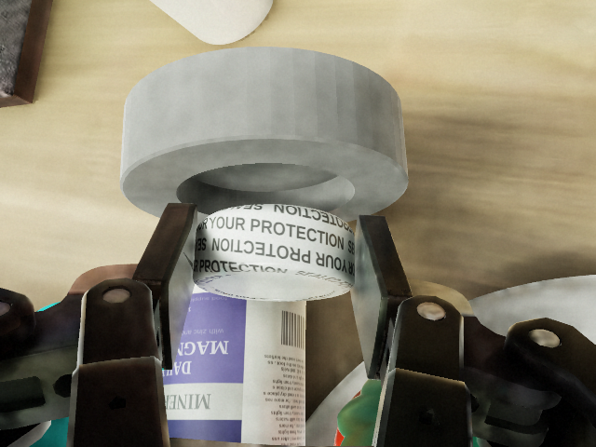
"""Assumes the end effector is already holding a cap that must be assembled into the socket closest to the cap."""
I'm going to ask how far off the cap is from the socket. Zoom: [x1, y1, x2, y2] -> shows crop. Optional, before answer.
[120, 50, 440, 370]
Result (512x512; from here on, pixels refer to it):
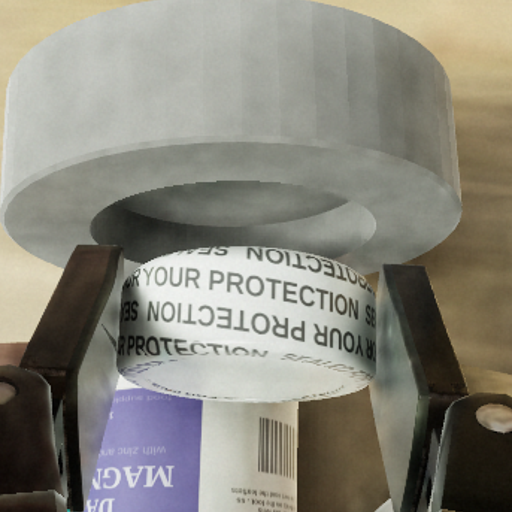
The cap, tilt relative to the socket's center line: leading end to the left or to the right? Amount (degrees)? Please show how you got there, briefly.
Leading end at [249, 285]
10 mm back along its center line: [247, 347]
If it were straight, that would be at [251, 347]
The difference has a component of 3.4 px to the left
At about 6.45 px/mm, that's 3.4 / 6.45 = 0.5 mm
Its back end leans asin(0.5 / 10) = 3° that way, so its leading end points to the right
So: right, 3 deg
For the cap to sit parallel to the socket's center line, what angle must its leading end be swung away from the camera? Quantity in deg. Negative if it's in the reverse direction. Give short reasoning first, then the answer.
Leading end at [249, 285]
10 mm back along its center line: [247, 347]
If it were straight, that would be at [251, 347]
The difference has a component of 0.6 px nearer to the camera
At about 1.28 px/mm, that's 0.6 / 1.28 = 0.5 mm
Its back end leans asin(0.5 / 10) = 3° that way, so its leading end points further from the camera
So: -3
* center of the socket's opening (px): [234, 234]
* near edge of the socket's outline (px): [232, 180]
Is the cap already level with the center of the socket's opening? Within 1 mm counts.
no
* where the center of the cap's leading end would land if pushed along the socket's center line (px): [248, 232]
